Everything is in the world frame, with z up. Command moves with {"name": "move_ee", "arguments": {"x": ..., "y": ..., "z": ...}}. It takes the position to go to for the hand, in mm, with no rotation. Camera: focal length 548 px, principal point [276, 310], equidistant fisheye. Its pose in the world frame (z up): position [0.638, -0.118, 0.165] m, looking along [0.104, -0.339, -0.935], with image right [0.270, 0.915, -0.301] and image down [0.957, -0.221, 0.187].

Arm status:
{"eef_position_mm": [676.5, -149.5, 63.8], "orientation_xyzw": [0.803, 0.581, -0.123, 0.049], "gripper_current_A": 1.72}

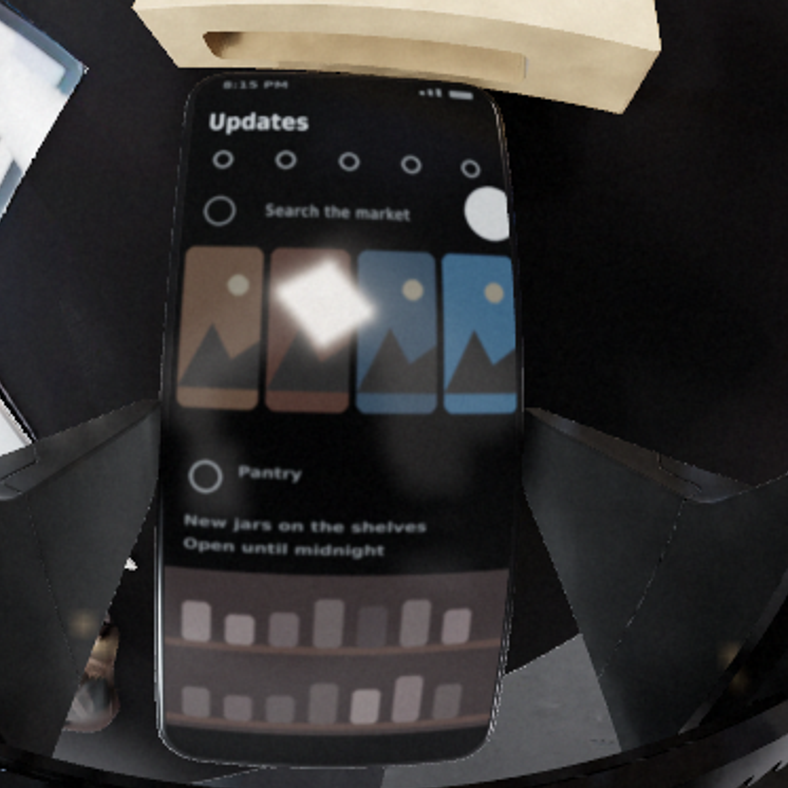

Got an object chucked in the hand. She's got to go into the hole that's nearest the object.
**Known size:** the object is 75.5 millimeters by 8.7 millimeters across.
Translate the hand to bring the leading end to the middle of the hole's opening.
{"name": "move_ee", "arguments": {"x": 671.0, "y": -143.9, "z": 65.7}}
